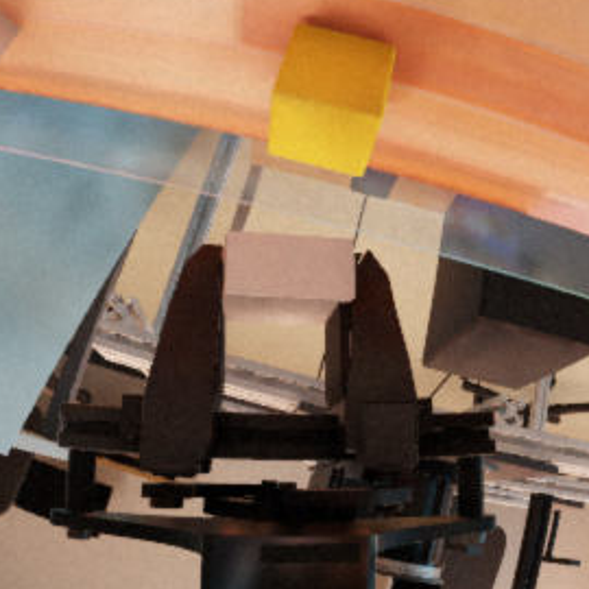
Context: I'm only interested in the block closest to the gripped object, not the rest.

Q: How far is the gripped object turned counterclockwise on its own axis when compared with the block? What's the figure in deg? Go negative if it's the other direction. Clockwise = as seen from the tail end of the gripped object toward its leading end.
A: -6.4

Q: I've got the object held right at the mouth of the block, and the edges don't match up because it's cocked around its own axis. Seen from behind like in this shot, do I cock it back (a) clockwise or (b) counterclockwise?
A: b

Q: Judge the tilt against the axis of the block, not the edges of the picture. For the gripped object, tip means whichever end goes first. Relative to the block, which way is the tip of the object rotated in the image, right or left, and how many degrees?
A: Left, 14.2 degrees

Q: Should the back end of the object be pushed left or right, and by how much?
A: Left, 14.2°

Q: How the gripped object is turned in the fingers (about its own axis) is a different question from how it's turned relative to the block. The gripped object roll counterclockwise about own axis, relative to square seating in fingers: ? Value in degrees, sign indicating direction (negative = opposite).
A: -5.7

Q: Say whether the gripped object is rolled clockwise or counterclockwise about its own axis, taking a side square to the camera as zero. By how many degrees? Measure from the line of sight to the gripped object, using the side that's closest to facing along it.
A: clockwise, 9.1°

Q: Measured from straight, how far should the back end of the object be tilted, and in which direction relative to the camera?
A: 5.7°, toward the camera

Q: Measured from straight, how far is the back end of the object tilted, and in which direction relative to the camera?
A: 5.7°, away from the camera

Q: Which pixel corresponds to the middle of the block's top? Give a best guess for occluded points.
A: (320, 138)

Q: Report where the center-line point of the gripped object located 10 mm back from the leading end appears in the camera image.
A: (280, 293)

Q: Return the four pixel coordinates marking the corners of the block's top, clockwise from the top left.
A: (270, 91), (383, 119), (362, 179), (265, 155)

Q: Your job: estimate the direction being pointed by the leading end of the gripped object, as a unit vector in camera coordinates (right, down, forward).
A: [0.02, -0.96, 0.27]

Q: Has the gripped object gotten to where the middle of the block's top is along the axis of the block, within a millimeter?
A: no

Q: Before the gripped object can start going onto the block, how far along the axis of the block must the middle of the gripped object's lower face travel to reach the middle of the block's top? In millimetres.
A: 37 mm

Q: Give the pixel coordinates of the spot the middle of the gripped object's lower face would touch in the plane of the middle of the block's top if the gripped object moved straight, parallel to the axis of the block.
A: (314, 136)
